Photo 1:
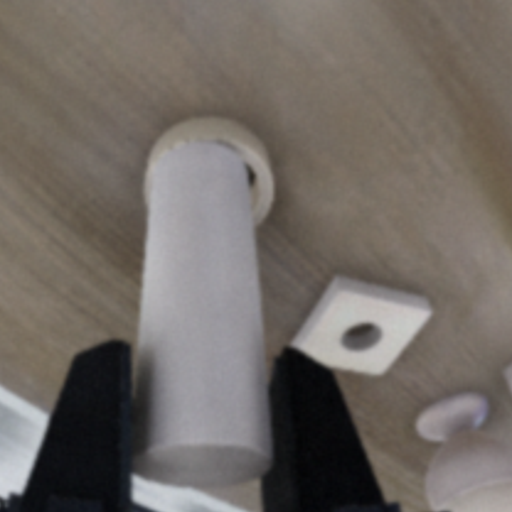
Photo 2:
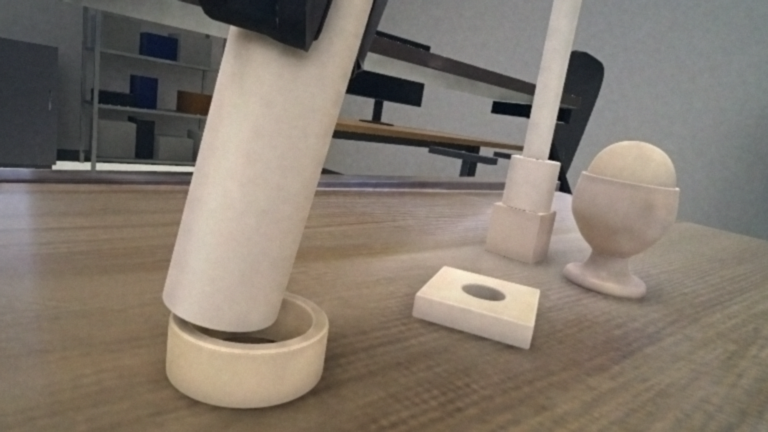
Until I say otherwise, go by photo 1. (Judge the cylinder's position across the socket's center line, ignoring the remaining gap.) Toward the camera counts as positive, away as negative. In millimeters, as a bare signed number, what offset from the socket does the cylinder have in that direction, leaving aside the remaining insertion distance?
7.6

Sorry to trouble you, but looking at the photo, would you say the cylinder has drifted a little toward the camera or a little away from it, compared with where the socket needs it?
toward

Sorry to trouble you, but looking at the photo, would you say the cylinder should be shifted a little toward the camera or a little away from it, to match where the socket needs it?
away

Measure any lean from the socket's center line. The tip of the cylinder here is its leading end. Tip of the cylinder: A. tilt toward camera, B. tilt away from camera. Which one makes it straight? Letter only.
B

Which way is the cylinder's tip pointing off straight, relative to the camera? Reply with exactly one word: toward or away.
toward

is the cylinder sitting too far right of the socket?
no

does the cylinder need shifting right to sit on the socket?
yes

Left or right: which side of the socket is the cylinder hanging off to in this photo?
left
